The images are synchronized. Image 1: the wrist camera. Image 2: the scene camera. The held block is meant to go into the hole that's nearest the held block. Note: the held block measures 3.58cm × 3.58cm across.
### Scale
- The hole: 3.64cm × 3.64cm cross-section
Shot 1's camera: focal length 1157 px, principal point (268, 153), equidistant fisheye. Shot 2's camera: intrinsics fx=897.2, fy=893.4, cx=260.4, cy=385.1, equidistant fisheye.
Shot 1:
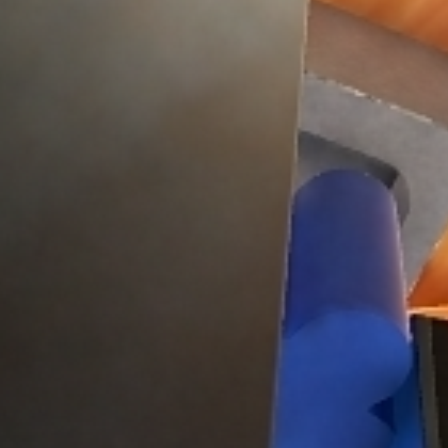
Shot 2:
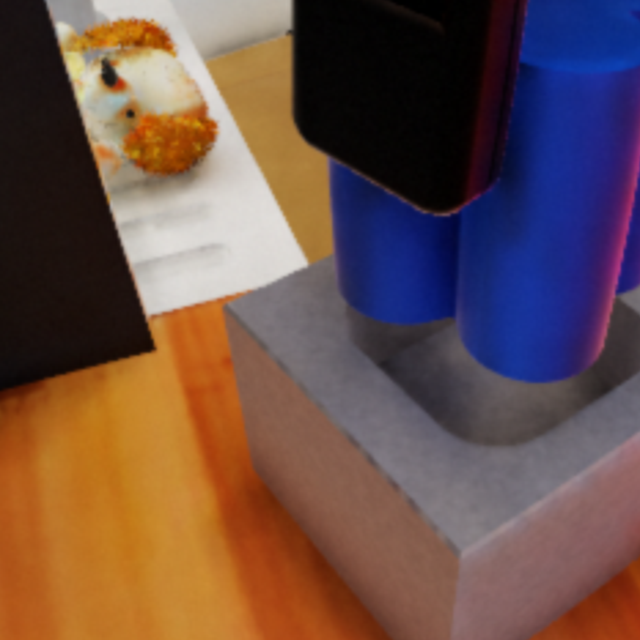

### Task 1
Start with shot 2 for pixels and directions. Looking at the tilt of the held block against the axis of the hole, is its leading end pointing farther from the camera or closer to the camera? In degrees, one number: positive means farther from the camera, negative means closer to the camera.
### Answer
1

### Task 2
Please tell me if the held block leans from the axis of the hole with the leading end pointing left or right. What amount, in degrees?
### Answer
Left, 1°

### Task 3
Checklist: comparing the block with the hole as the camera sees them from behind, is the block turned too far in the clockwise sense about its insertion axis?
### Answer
No

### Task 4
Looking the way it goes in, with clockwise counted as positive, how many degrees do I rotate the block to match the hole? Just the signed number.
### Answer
+21

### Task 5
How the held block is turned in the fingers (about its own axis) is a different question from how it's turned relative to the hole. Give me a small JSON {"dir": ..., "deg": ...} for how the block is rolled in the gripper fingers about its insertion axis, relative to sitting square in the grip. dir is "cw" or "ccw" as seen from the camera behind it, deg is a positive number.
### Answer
{"dir": "ccw", "deg": 8}

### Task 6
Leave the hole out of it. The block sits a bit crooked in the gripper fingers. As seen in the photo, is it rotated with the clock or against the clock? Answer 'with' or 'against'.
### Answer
against
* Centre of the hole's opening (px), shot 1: (292, 224)
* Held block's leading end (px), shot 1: (288, 256)
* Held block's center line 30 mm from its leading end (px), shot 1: (283, 367)
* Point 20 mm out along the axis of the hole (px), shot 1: (292, 287)
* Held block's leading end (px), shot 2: (499, 264)
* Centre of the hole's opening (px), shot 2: (499, 326)
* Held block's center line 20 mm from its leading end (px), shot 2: (510, 132)
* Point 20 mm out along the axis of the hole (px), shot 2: (509, 206)
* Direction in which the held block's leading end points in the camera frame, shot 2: [0.10, 0.68, 0.72]
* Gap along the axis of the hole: 11.1 mm
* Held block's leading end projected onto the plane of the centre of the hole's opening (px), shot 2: (494, 328)
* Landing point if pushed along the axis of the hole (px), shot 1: (288, 222)

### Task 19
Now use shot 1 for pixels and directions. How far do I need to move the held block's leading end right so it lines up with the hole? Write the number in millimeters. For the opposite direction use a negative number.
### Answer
0.8

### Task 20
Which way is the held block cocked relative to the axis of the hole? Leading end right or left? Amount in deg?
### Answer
Right, 1°
